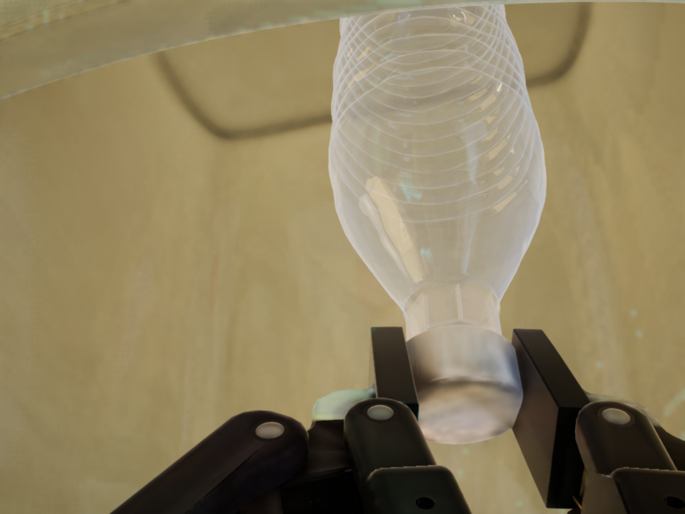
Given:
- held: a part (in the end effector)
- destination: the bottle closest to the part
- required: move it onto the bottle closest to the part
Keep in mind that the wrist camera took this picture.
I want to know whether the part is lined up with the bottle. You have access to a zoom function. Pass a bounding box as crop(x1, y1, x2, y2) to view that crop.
crop(290, 220, 500, 430)
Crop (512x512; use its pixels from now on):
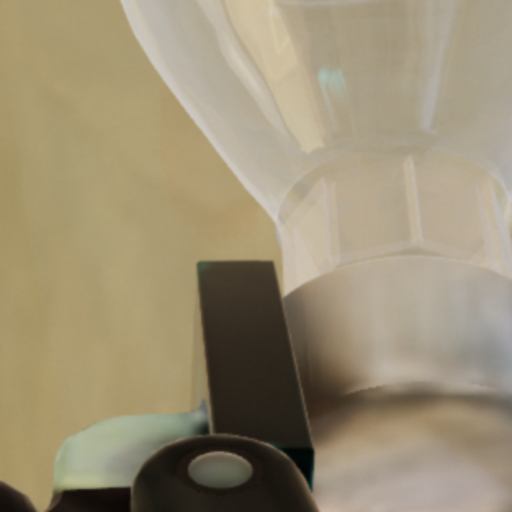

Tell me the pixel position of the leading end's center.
[401, 342]

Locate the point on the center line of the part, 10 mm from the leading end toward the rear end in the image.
[412, 434]

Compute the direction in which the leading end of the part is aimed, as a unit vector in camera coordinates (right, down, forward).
[0.01, -0.73, 0.69]

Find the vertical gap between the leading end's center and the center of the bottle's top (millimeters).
6.7

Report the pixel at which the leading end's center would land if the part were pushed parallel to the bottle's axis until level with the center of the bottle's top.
[395, 285]

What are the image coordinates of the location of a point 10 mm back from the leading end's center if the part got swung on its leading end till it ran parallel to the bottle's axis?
[410, 434]

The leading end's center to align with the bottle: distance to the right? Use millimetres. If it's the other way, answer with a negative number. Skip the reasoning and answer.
0.5

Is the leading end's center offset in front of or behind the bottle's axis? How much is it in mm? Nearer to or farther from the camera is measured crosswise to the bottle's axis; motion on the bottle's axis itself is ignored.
4.4 mm in front

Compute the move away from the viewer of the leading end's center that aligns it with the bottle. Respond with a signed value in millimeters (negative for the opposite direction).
4.4

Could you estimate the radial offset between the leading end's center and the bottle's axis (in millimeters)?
4.4
